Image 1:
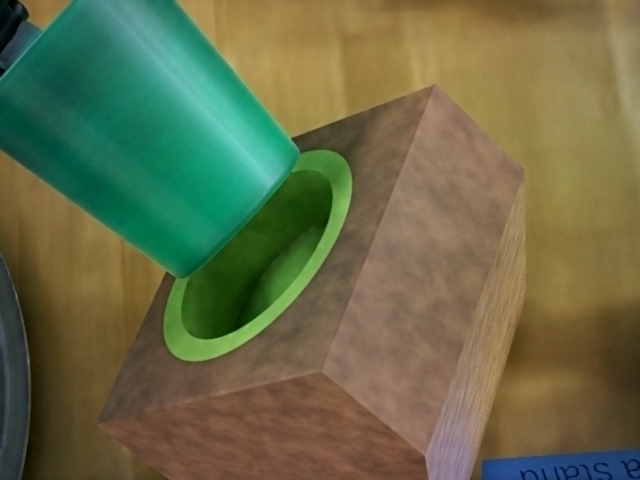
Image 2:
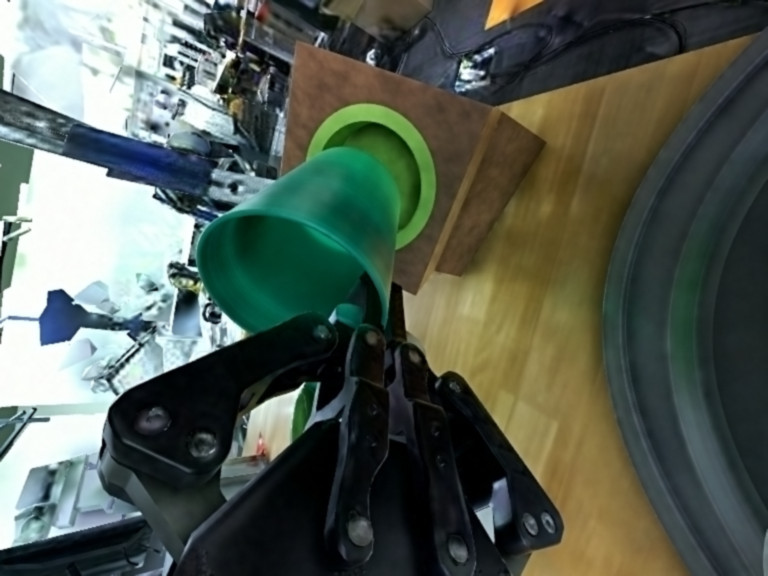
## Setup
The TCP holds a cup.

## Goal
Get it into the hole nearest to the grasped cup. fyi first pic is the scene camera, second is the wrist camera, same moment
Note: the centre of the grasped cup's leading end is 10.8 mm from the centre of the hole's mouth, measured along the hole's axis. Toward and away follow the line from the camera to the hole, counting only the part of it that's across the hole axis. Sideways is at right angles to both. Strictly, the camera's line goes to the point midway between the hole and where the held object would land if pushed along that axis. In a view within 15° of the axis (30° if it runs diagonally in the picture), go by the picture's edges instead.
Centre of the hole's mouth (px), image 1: (255, 253)
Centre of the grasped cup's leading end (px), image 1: (242, 217)
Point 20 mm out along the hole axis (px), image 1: (211, 215)
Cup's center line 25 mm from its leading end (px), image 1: (184, 163)
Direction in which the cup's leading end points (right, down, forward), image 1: [0.72, 0.68, 0.13]
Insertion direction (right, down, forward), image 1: [0.67, 0.58, 0.45]
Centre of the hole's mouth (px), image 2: (365, 185)
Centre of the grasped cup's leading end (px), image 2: (351, 196)
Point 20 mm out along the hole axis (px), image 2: (349, 190)
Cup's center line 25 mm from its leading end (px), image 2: (337, 220)
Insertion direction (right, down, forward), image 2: [0.39, -0.39, 0.83]
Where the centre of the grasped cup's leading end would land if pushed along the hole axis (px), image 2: (360, 193)
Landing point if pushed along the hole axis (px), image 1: (265, 237)
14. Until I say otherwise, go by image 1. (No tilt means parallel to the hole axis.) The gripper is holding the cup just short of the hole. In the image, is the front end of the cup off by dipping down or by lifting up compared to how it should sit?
down
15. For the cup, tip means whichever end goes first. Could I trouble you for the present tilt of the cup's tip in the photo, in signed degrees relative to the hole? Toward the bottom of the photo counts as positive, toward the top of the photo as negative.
+2.9°
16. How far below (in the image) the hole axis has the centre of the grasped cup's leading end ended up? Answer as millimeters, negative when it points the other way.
-5.9
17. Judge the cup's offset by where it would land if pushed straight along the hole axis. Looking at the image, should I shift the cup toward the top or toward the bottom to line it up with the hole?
Shift it toward the bottom of the image.
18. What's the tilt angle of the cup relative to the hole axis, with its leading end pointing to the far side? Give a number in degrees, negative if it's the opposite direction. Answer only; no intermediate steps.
-19.7
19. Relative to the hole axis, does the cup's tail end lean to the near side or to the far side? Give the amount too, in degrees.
19.7° to the far side
